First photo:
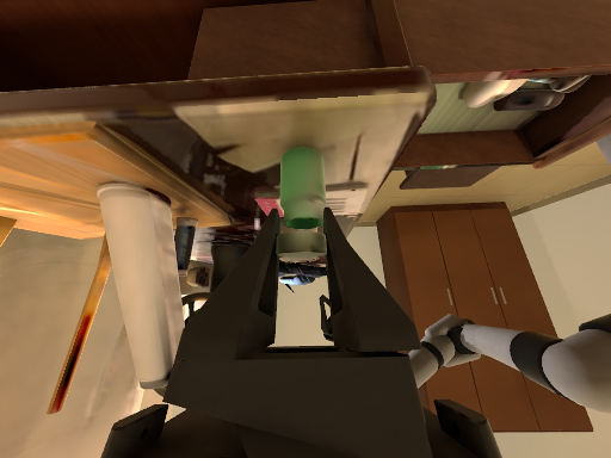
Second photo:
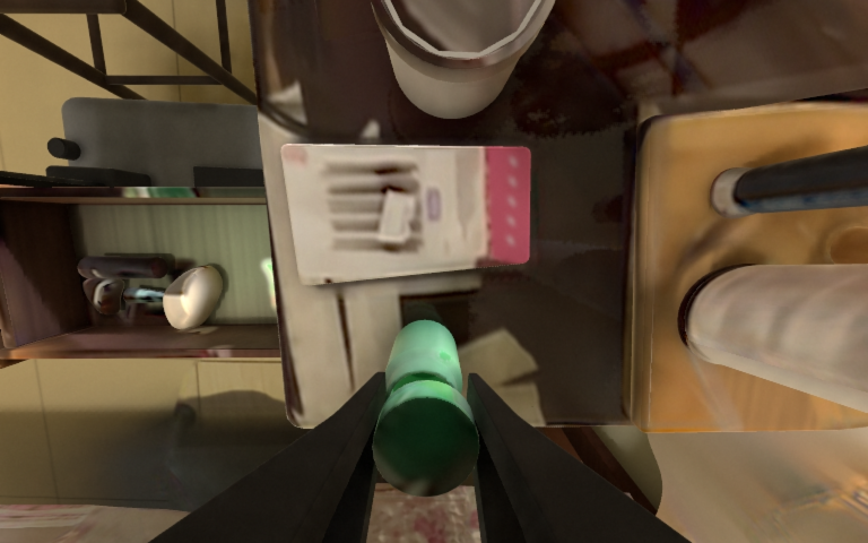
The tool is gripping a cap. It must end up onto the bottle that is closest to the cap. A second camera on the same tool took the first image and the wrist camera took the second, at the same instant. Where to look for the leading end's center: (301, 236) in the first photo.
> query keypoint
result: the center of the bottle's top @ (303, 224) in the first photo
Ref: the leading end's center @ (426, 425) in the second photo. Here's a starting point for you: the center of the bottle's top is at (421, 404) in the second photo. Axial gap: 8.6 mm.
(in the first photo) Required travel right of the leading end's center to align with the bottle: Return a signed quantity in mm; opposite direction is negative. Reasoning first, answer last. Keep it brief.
Leading end at (301, 236), bottle at (303, 224)
Gap along the axis ≈ 8.6 mm
Pushed straight on, it lands at (301, 223)
Its miss has a component of 2.6 px left
Scale that way ≈ 1.61 px/mm
Offset = 2.6 / 1.61 = 1.6 mm
Answer: 1.6

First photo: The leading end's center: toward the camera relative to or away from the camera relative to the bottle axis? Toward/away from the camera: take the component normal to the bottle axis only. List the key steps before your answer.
The first photo: leading end at (301, 236), bottle at (303, 224)
The second photo: leading end at (426, 425), bottle at (421, 404)
Let g be the gap along the axis, d the offset away from the first photo's camera, and s the offset to the right in the first photo
s ≈ -1.6 mm
In the first photo it looks 7.6 mm out along the axis: 0.95 g + 0.32 d = 7.6
In the second photo it looks 5.8 mm out along the axis: 0.53 g - 0.85 d = 5.8
Solving: g = 8.5 mm, d = -1.5 mm
Answer: toward

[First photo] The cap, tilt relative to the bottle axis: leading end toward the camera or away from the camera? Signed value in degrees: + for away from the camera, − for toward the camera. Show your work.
If it were straight, the cap would be seen about 75° from end-on
It's seen about 78° from end-on
Its back end leans 78 - 75 = 3° away from the camera, so its leading end points toward the camera
Answer: -3
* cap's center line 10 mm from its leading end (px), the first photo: (301, 253)
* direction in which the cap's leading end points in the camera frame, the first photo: [-0.01, -0.97, 0.24]
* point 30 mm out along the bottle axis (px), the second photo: (418, 476)
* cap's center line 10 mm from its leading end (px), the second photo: (426, 446)
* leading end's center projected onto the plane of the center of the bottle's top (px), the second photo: (426, 408)
